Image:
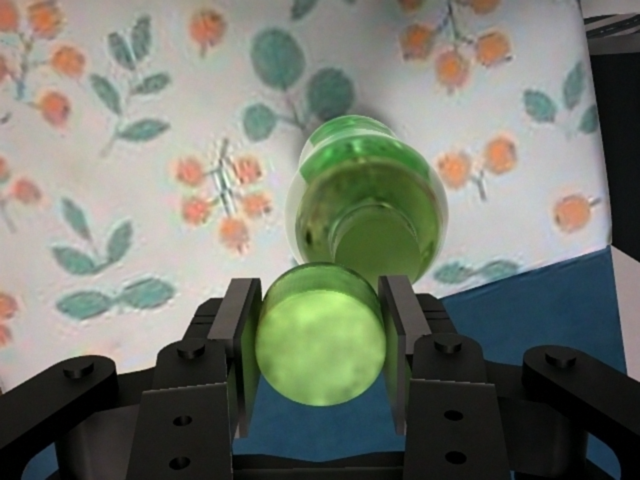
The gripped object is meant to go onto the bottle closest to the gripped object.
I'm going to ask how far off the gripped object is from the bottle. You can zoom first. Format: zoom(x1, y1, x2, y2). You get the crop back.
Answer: zoom(180, 110, 550, 480)
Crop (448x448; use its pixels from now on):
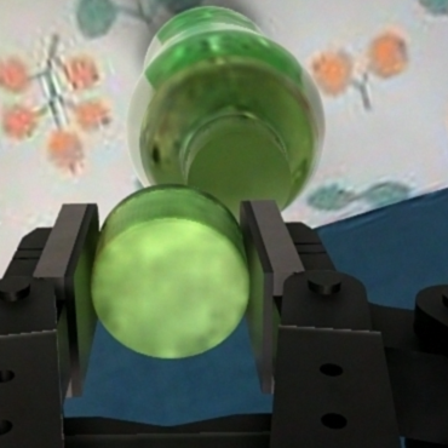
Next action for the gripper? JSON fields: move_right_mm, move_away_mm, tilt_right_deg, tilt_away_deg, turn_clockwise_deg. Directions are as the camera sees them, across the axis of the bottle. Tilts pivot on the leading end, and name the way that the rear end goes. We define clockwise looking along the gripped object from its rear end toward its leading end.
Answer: {"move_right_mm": 16.7, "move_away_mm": -3.9, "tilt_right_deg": 0, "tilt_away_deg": -3, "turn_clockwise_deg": 0}
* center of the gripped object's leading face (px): [170, 252]
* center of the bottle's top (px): [239, 182]
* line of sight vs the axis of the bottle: 18°
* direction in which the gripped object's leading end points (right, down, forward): [0.01, -0.31, 0.95]
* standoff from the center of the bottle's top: 3.07 cm
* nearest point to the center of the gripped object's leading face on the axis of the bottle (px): [250, 226]
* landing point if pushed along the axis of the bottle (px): [172, 204]
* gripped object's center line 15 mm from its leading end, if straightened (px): [169, 283]
